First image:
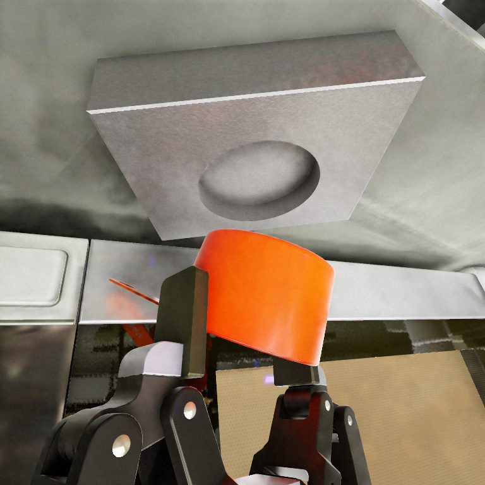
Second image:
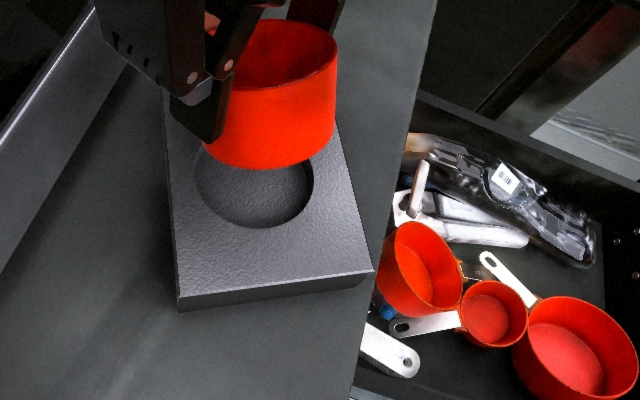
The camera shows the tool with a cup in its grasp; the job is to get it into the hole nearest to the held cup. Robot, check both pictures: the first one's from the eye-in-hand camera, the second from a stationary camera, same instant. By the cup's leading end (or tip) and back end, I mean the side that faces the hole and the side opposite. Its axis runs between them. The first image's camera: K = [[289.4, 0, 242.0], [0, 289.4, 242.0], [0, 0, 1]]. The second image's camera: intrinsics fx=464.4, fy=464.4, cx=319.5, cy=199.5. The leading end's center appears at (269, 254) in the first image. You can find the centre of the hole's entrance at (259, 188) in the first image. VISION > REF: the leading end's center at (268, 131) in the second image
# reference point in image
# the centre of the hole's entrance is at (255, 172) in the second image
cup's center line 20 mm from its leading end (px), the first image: (256, 295)
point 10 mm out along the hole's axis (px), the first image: (261, 203)
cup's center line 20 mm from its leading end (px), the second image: (263, 92)
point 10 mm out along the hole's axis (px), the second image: (258, 163)
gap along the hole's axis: 39.0 mm
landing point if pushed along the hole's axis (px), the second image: (256, 171)
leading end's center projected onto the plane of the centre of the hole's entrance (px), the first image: (258, 187)
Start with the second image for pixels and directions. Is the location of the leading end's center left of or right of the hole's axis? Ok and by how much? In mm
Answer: 0.0 mm
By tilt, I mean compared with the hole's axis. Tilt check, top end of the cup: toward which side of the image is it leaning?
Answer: Left
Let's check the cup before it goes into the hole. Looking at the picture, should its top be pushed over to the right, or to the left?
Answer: Right
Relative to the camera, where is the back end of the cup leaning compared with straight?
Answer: Away from the camera
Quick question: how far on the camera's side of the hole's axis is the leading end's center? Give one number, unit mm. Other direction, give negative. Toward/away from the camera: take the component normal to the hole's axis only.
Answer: -0.6
